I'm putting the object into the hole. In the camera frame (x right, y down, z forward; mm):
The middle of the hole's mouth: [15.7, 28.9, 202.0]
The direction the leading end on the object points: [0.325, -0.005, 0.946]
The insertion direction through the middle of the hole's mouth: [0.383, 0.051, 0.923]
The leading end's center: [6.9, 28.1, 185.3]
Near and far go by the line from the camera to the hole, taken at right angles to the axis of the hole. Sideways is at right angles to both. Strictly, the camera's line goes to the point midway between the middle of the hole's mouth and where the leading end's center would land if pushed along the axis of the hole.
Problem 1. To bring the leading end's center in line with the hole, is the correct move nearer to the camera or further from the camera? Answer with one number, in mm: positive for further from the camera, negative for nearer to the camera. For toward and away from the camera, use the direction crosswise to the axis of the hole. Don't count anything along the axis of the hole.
-1.7
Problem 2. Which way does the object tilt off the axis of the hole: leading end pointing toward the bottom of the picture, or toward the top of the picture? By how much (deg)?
4° up
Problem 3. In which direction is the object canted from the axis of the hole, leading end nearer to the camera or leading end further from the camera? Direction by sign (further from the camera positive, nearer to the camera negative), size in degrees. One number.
3
